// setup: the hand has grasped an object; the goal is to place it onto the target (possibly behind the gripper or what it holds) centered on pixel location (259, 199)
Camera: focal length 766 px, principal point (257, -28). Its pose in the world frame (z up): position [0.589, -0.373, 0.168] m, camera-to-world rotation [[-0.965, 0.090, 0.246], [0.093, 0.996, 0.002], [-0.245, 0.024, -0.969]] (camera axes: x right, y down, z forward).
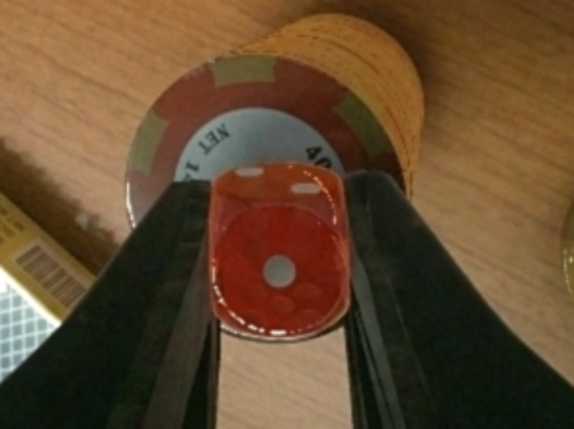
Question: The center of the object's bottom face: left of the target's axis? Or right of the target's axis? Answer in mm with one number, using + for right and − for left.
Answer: 3
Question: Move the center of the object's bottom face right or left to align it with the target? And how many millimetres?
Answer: 3 mm left
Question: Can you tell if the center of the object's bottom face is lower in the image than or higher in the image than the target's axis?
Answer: lower
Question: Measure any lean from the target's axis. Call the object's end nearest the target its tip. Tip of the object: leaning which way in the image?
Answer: Left
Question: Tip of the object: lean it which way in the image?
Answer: Right
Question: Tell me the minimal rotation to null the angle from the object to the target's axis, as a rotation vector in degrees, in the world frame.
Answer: [2, 13, 0]
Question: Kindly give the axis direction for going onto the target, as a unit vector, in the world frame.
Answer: [0.00, 0.00, -1.00]
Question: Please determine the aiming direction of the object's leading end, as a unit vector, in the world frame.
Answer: [0.22, -0.04, -0.97]
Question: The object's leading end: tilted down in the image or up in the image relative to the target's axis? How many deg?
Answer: 1° up
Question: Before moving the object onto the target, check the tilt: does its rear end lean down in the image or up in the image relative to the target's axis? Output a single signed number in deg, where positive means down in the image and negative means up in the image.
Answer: 1
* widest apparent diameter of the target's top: 298 px
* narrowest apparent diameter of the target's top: 273 px
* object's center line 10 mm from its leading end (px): (278, 250)
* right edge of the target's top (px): (408, 211)
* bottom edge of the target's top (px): (259, 343)
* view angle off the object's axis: 21°
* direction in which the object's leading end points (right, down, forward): [0.02, -0.05, 1.00]
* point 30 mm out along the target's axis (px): (185, 294)
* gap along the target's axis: 2 mm
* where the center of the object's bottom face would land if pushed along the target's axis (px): (281, 214)
